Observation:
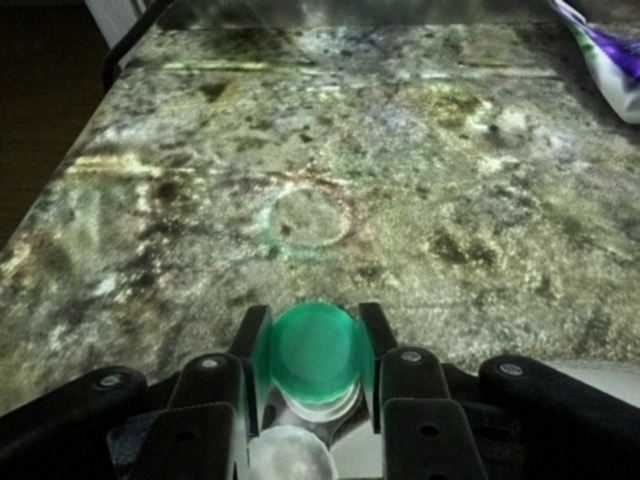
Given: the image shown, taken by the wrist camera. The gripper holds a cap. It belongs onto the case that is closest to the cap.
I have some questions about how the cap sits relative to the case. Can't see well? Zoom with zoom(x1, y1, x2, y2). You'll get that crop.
zoom(250, 240, 420, 410)
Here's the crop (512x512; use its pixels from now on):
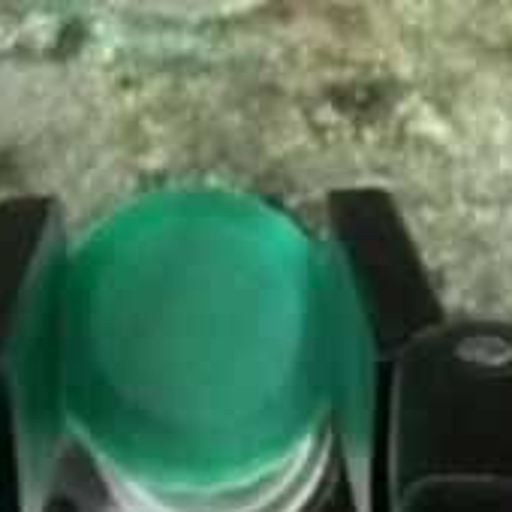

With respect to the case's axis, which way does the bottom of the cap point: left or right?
left

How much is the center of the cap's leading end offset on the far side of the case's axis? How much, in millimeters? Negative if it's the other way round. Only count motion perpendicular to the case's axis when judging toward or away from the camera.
6

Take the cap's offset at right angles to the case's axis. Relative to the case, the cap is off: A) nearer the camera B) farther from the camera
B
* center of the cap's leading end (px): (194, 341)
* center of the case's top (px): (207, 404)
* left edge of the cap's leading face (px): (51, 382)
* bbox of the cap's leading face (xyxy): [47, 203, 339, 497]
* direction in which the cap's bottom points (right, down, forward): [-0.02, 0.51, 0.86]
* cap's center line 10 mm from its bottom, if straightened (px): (185, 309)
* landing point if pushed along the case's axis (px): (197, 353)
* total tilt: 7°
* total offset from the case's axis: 6 mm
